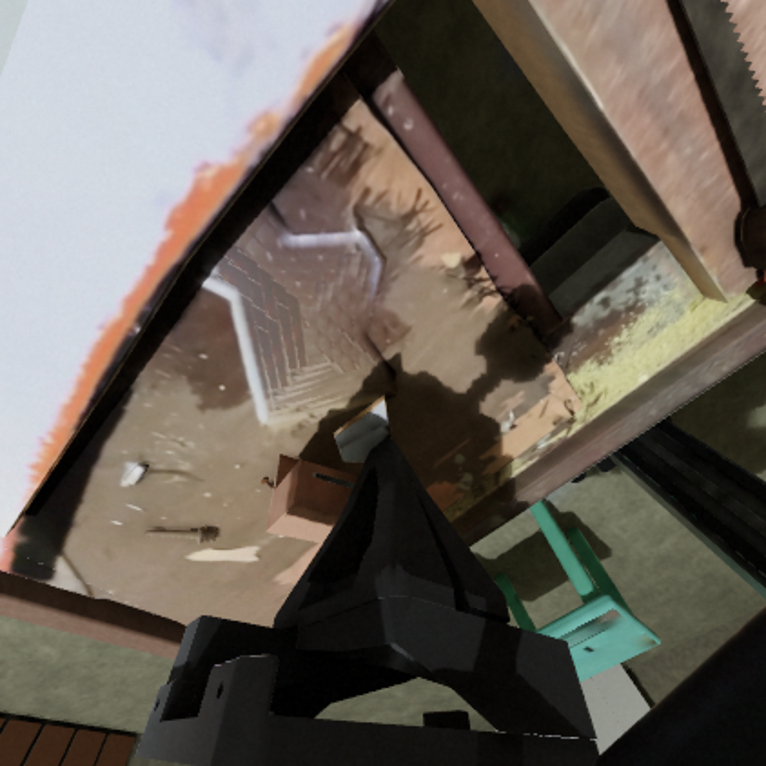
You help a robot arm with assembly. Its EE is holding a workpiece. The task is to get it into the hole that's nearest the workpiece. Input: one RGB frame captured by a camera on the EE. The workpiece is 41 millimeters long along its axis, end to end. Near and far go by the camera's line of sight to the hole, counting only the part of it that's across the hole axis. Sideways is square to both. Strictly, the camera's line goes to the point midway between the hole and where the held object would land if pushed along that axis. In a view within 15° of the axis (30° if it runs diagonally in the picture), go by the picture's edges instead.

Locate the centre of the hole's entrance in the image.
(338, 481)
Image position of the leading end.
(349, 462)
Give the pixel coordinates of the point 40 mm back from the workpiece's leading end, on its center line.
(381, 399)
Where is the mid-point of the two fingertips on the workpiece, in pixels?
(381, 444)
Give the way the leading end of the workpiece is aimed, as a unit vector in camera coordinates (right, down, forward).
[-0.37, 0.73, 0.58]
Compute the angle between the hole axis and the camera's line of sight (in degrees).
36°
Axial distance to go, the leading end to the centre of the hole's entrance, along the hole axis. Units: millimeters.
18.5 mm
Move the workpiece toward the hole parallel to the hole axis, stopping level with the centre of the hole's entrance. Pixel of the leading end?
(332, 477)
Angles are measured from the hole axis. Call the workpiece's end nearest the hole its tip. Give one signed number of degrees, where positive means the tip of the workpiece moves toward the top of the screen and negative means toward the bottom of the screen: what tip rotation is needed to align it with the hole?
14
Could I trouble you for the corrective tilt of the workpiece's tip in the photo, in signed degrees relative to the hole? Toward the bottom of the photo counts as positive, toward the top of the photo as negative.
-14°
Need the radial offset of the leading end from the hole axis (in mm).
3.9 mm
